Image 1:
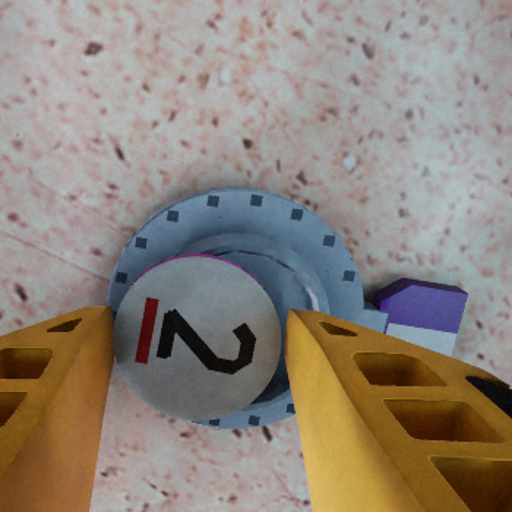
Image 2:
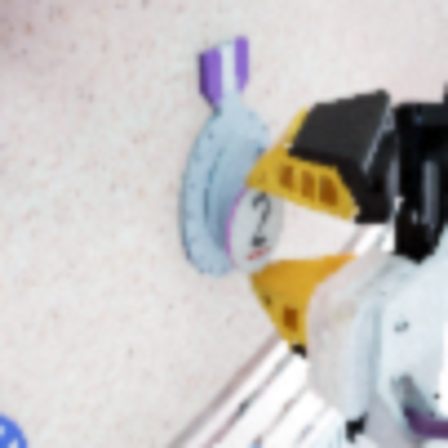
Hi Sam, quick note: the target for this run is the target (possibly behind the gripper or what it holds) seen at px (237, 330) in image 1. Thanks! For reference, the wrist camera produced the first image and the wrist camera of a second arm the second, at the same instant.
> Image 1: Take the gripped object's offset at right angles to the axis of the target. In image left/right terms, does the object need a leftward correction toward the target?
No
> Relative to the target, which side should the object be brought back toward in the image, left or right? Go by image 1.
Right
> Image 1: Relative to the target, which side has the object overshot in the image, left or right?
Left
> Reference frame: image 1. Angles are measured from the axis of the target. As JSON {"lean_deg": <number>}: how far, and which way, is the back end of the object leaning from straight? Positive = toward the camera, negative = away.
{"lean_deg": 5}
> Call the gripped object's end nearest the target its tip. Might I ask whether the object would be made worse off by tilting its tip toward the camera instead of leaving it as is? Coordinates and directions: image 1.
No
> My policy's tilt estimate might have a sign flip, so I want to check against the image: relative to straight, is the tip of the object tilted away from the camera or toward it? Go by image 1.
The tip is tilted away from the camera.
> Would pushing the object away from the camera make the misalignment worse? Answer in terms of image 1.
No
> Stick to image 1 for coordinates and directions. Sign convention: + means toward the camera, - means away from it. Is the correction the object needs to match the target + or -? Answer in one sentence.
The correction is -.
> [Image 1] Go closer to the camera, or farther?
Farther.
